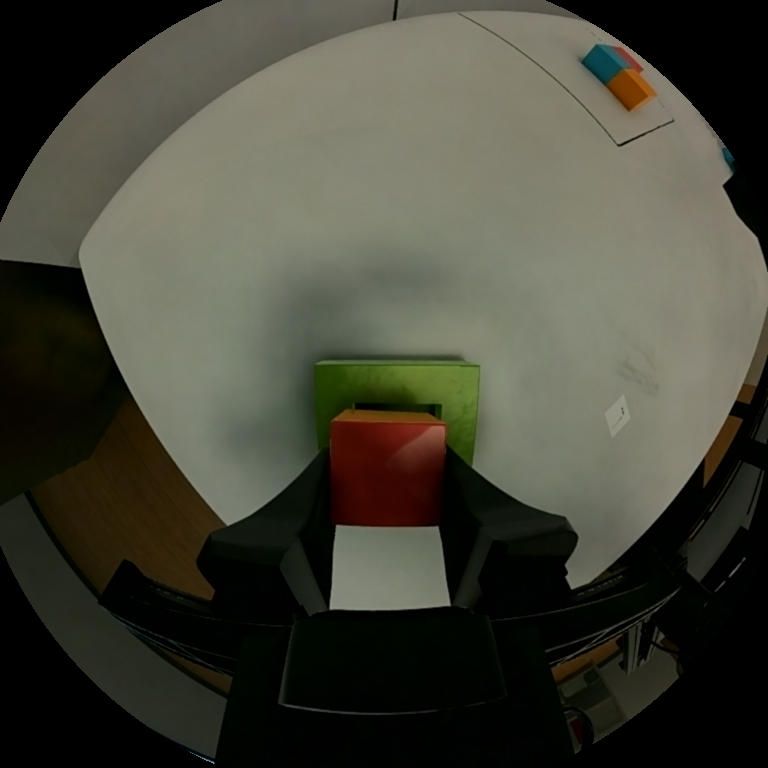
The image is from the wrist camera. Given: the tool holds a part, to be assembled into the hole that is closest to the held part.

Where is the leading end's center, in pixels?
(386, 451)
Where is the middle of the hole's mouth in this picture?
(396, 445)
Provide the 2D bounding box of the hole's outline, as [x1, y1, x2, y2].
[351, 402, 442, 483]
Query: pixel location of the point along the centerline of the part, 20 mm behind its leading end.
(386, 462)
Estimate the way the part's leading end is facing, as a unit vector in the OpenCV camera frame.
[-0.01, 0.01, 1.00]
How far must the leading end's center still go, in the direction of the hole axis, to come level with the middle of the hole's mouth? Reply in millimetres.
8.8 mm
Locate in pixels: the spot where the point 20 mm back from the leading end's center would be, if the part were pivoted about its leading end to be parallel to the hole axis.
(387, 469)
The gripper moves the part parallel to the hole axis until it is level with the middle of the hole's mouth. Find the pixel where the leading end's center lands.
(385, 445)
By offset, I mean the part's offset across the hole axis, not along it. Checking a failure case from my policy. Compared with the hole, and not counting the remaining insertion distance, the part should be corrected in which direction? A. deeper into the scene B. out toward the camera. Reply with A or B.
A
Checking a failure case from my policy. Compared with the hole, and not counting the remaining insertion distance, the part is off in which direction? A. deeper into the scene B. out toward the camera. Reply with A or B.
B
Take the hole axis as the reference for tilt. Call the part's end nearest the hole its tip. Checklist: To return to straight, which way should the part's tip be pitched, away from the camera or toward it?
The tip should be pitched 9° toward the camera.
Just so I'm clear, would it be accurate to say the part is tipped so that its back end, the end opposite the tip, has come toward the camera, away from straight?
Yes
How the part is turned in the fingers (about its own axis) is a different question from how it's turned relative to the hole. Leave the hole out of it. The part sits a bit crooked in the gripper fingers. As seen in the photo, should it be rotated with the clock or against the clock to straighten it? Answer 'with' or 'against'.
against
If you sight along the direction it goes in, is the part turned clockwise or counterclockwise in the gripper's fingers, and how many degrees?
Clockwise, 3 degrees
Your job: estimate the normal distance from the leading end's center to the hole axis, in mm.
5.8
